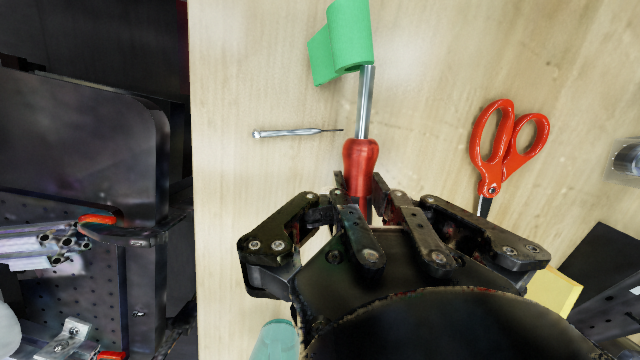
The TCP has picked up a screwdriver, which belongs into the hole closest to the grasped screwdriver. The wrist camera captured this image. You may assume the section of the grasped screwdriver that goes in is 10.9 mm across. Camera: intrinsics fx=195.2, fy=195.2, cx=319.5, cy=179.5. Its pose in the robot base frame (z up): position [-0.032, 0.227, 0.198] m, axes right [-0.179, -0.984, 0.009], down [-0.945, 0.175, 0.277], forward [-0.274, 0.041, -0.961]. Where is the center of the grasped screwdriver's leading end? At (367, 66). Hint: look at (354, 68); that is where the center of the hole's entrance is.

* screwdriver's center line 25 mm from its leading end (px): (364, 105)
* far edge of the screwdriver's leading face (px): (367, 68)
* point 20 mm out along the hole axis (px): (357, 97)
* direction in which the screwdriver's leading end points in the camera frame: [0.02, -0.95, -0.32]
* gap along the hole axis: 2.1 mm
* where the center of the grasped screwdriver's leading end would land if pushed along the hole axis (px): (367, 62)
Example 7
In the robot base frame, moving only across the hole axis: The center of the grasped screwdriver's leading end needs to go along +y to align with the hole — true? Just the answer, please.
yes
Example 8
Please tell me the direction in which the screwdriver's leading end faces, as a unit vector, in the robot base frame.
[0.98, -0.20, 0.04]
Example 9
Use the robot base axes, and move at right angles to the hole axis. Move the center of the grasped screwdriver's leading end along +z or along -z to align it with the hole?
-z
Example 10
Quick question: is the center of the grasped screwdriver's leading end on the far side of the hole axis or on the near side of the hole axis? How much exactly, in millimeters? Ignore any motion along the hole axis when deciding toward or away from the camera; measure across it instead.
Can't tell exactly from this view: probably between 12.0 mm to the near side and 2.0 mm to the far side. I'd look again from closer, or from another side.
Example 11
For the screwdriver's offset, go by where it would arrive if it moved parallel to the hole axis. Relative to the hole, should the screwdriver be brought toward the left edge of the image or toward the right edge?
It should be brought toward the left edge.
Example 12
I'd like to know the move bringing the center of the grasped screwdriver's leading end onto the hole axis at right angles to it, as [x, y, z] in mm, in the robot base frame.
[0.0, 8.1, -6.8]
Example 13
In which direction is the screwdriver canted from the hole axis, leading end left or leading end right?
right
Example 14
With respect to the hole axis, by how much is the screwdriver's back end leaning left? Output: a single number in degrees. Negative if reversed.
12
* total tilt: 12°
